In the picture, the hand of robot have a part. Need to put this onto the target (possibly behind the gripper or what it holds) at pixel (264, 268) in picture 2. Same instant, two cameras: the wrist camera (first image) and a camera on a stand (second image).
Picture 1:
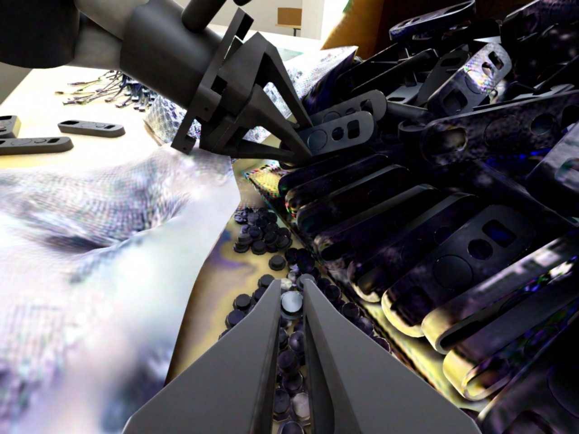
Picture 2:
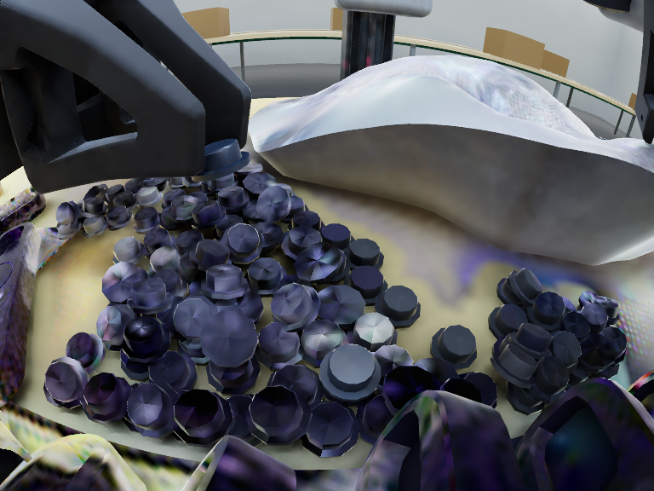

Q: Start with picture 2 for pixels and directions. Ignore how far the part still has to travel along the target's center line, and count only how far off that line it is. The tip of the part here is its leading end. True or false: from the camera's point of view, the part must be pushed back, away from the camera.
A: True
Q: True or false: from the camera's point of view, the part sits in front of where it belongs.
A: True
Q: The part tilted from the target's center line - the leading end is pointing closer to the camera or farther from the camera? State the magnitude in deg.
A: closer, 10°
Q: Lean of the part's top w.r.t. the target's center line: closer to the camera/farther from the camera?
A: farther
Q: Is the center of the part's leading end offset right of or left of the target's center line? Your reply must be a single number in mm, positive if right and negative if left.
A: -6
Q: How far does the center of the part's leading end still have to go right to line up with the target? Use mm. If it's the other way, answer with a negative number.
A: 6
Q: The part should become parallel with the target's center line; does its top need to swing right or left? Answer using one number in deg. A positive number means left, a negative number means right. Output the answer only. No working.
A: -8
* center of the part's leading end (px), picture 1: (291, 305)
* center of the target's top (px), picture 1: (278, 334)
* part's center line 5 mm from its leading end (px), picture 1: (292, 301)
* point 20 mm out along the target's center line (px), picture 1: (278, 314)
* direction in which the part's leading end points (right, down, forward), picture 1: [-0.03, 0.63, 0.77]
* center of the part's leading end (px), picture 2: (221, 168)
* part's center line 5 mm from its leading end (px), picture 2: (214, 146)
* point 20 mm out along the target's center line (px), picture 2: (255, 208)
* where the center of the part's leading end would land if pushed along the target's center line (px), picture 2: (242, 276)
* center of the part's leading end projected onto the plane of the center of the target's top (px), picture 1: (288, 341)
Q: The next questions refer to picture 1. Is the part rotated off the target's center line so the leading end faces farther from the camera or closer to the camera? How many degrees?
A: farther, 13°
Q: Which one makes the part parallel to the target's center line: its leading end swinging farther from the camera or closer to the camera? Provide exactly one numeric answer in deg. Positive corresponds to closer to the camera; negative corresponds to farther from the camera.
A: 13
